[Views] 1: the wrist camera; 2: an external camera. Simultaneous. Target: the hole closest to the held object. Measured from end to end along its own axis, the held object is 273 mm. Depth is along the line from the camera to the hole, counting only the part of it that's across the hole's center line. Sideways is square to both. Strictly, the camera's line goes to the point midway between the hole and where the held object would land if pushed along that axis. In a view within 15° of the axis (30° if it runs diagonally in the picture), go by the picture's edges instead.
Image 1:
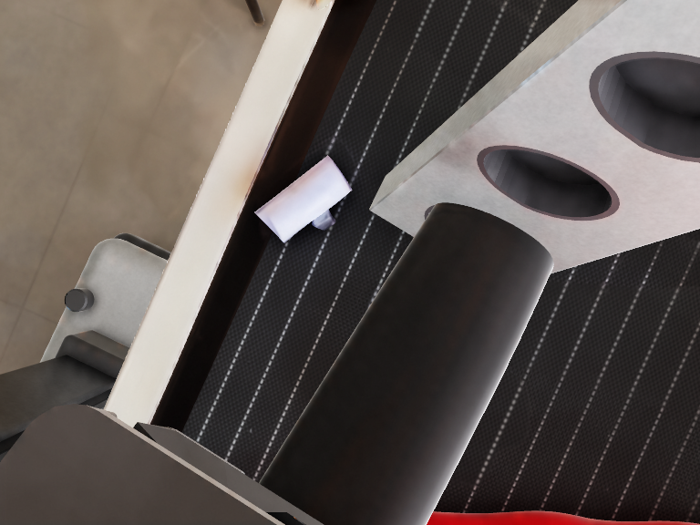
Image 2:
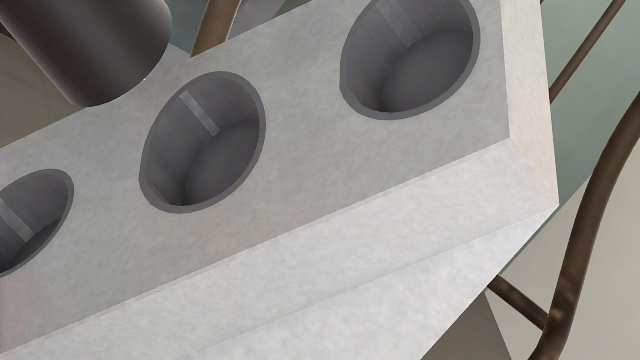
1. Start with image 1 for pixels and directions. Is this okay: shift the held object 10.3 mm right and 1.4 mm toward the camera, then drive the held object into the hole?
Not yet. Swing the held object's back end 7 deg right, pivoting on its leading end. Then make that move, and guide it straight in.

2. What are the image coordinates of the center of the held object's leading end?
(492, 236)

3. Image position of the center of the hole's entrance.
(544, 184)

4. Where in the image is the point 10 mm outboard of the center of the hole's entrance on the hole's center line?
(536, 207)

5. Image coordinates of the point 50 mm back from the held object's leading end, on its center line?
(423, 361)

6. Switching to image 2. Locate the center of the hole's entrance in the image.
(202, 139)

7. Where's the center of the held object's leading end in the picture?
(121, 52)

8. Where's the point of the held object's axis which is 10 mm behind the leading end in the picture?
(94, 20)

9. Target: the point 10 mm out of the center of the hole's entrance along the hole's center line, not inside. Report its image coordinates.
(178, 110)

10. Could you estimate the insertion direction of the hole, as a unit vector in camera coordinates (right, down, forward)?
[0.52, 0.64, 0.57]

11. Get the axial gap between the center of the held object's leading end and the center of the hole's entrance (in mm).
25.5 mm

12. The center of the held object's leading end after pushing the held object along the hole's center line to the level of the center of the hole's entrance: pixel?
(184, 125)

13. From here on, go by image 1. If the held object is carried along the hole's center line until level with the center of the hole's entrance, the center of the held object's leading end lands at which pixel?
(515, 177)
